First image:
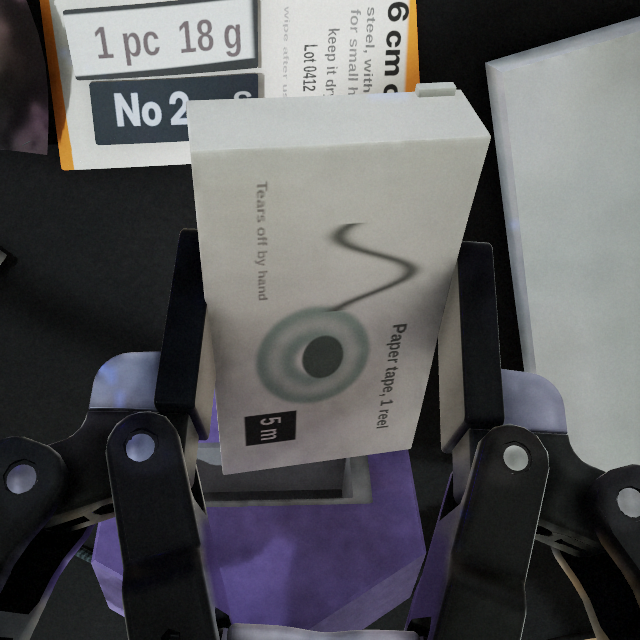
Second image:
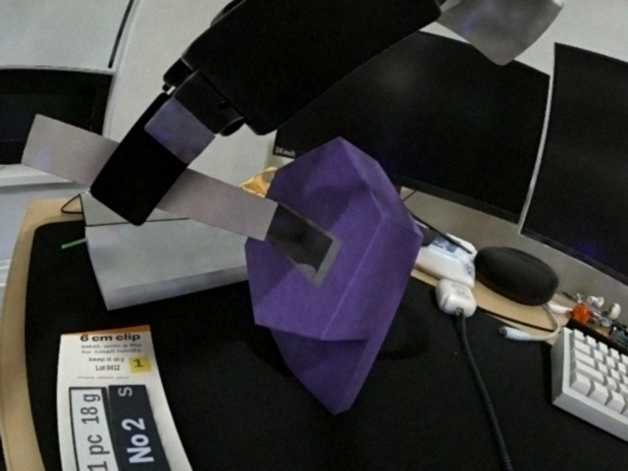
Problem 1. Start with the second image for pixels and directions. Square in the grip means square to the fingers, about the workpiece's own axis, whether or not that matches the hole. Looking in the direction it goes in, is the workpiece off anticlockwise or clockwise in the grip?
anticlockwise
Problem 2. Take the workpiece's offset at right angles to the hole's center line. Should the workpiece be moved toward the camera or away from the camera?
toward the camera
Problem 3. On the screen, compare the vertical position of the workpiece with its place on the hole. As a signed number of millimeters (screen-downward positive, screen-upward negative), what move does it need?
+4.3 mm
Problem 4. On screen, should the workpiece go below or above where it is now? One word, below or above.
below
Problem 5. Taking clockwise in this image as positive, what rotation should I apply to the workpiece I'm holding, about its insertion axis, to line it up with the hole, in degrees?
+8°
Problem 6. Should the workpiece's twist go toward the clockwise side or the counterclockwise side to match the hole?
clockwise
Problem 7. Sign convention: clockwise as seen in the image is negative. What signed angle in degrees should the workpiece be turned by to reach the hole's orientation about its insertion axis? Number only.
-8
